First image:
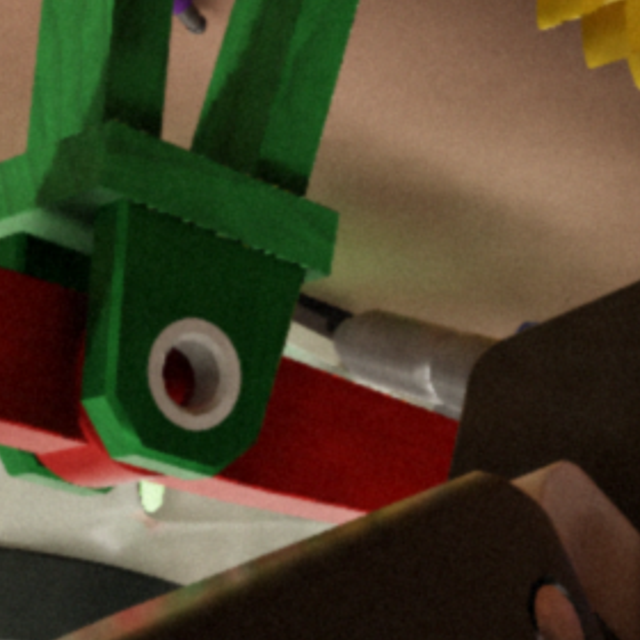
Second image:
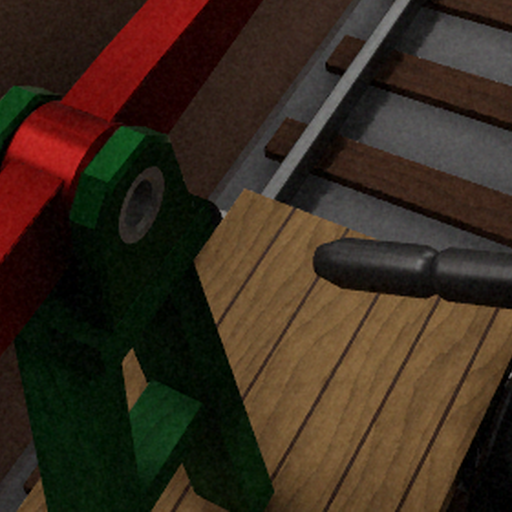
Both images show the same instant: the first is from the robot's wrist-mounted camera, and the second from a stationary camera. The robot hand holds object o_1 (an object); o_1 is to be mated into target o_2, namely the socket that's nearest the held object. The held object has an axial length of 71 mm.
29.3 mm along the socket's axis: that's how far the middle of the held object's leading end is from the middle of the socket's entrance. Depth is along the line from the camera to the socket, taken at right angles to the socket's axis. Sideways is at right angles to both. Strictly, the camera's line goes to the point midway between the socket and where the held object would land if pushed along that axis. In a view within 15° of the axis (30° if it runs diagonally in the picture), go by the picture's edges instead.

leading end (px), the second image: [321, 260]
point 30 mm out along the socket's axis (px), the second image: [319, 277]

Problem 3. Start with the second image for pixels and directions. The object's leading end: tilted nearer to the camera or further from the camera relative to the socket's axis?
further

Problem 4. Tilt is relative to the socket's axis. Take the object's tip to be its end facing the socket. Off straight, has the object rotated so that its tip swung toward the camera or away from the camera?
Away from the camera
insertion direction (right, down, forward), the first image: [-0.70, 0.22, 0.67]
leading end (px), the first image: [352, 340]
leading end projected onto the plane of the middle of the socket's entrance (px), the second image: [147, 190]
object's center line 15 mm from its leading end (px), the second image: [417, 270]

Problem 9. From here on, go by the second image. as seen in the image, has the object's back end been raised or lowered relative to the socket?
it's been raised.

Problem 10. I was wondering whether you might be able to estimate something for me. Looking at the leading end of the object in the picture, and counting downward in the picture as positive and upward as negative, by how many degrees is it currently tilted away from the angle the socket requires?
+13°
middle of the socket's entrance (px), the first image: [194, 374]
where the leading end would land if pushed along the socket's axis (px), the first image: [177, 379]
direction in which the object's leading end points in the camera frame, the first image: [-0.59, -0.04, 0.81]
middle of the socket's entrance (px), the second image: [141, 204]
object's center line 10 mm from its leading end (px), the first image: [407, 355]
